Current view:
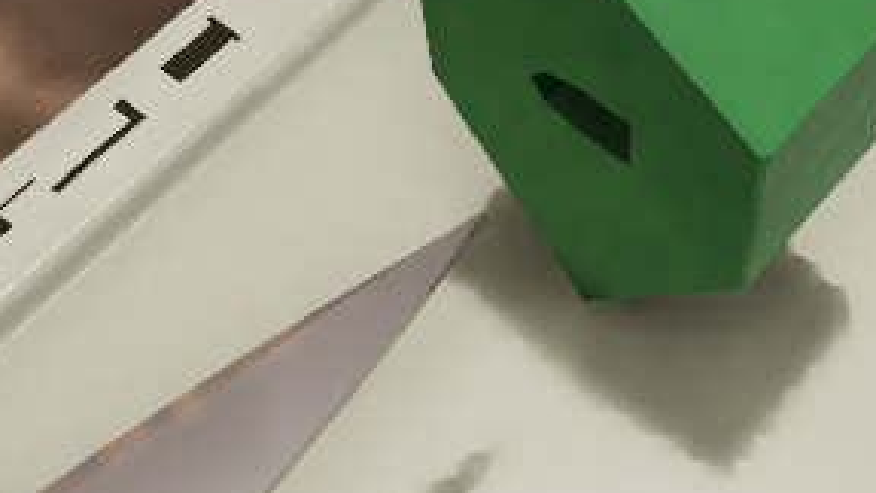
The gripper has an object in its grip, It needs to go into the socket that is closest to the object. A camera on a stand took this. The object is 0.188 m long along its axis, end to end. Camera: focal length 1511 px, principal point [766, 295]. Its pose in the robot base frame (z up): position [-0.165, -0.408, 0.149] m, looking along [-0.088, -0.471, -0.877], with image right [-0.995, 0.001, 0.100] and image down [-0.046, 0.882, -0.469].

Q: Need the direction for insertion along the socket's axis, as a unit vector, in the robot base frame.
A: [-0.60, -0.80, 0.00]
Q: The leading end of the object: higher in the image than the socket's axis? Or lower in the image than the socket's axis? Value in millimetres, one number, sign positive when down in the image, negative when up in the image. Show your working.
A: Leading end at [485, 213], socket at [579, 111]
Gap along the axis ≈ 11.8 mm
Pushed straight in, it lands at [582, 119]
Its miss has a component of 7.7 px down in the image
Scale that way ≈ 12.37 px/mm
Offset = 7.7 / 12.37 = 0.6 mm
Final answer: 0.6
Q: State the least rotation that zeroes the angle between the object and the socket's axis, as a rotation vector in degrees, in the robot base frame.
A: [-3, 2, 2]
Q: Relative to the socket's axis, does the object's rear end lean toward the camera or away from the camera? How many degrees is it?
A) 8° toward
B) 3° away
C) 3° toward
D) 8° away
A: C
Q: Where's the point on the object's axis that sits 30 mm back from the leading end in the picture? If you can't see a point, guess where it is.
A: [182, 473]
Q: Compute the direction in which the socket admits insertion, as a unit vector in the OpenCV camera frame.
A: [0.59, -0.68, 0.43]
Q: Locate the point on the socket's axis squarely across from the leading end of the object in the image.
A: [482, 205]
